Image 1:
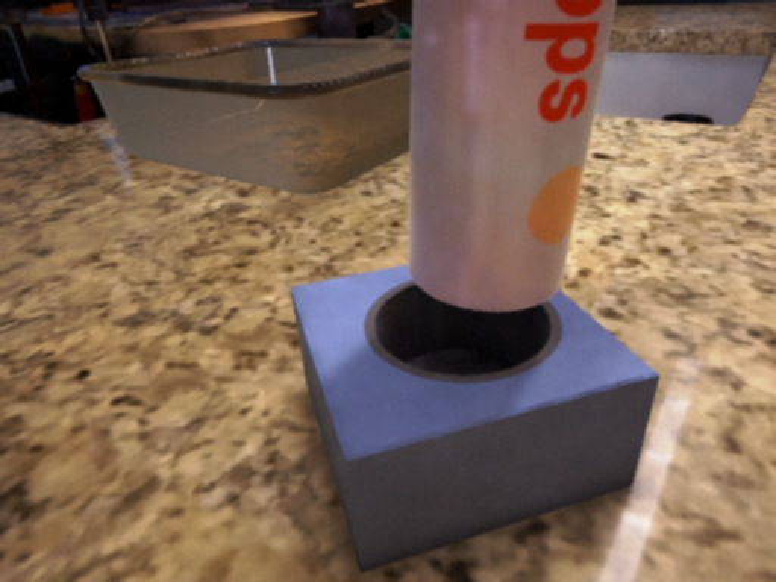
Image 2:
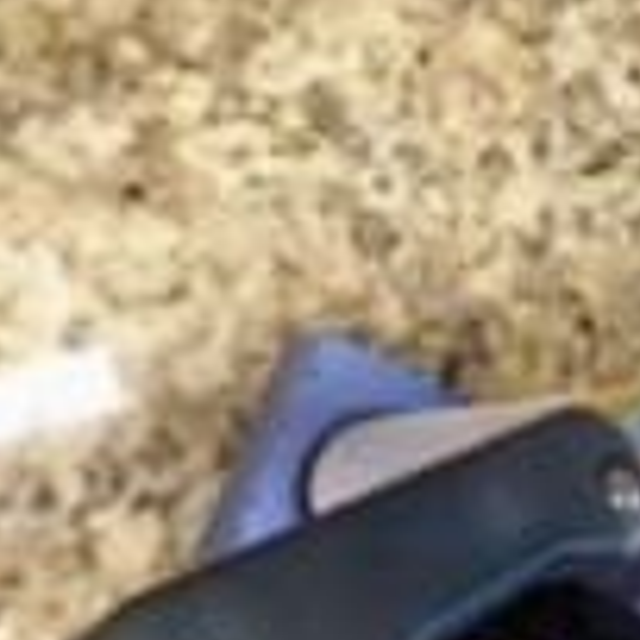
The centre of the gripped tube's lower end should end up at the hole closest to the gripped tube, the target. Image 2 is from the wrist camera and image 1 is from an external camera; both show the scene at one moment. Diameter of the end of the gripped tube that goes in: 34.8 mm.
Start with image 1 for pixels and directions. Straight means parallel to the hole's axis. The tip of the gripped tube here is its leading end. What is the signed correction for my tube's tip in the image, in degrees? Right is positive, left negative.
4°
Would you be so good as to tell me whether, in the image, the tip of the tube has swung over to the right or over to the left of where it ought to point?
It has swung 4° over to the left.
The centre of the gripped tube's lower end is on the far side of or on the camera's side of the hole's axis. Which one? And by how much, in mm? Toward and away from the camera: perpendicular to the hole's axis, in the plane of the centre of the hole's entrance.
far side, 2 mm
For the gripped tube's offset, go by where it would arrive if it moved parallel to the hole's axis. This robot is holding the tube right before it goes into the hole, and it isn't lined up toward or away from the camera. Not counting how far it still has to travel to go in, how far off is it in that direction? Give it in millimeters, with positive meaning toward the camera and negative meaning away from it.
-2 mm
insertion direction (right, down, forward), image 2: [-0.46, 0.02, 0.89]
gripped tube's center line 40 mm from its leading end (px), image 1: (505, 87)
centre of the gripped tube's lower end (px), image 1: (483, 272)
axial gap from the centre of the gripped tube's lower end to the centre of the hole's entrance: 12 mm
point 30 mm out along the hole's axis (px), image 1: (463, 199)
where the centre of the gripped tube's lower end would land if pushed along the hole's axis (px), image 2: (362, 488)
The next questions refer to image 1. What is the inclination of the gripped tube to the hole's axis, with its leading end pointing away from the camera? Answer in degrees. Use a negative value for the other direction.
0
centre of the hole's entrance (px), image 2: (380, 497)
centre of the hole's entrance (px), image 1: (461, 319)
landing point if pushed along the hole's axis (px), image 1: (481, 316)
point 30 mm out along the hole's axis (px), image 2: (426, 505)
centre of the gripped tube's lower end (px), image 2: (379, 491)
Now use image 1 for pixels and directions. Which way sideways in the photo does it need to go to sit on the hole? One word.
left
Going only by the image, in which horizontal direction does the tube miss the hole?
Rightward
